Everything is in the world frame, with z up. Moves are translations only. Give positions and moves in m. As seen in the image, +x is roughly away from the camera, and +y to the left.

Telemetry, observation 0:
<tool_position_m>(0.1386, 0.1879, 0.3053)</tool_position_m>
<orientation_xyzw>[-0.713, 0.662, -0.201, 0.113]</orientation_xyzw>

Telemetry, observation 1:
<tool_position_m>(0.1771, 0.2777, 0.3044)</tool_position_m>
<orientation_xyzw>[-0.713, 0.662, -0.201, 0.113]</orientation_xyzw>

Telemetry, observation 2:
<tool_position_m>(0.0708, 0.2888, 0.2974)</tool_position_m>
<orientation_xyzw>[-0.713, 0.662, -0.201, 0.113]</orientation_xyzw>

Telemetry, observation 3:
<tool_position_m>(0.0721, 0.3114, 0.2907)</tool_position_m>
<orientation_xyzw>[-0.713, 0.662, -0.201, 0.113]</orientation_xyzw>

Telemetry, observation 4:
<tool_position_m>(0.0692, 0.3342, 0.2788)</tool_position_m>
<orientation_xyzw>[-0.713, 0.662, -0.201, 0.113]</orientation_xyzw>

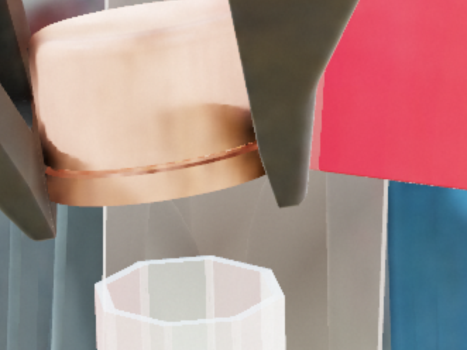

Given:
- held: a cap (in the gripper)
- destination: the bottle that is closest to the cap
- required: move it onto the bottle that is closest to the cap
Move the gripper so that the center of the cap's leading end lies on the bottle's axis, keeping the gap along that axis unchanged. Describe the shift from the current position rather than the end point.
(-0.0064, -0.0035, 0.0000)
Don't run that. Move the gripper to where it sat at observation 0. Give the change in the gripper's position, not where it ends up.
(0.0694, -0.1463, 0.0265)
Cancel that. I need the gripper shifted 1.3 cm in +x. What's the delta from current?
(0.0130, 0.0000, 0.0000)
